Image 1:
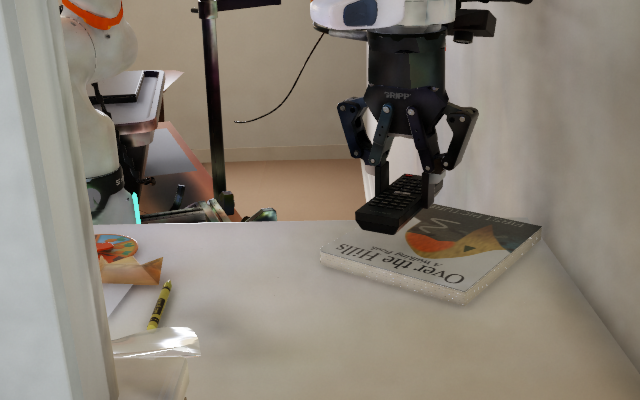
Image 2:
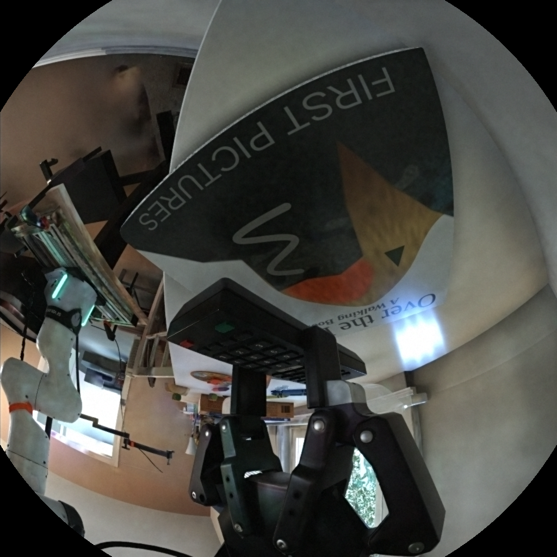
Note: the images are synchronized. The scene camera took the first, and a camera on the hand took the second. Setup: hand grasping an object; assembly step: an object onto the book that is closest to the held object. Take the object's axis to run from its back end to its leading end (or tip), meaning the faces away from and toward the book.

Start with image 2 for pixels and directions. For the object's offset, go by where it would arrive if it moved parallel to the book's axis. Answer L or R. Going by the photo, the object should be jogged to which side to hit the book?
R
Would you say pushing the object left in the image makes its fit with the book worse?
Yes
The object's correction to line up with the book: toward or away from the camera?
Toward
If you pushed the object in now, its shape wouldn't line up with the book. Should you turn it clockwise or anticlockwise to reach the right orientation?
Turn it clockwise.
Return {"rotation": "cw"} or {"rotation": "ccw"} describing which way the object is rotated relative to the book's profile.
{"rotation": "ccw"}
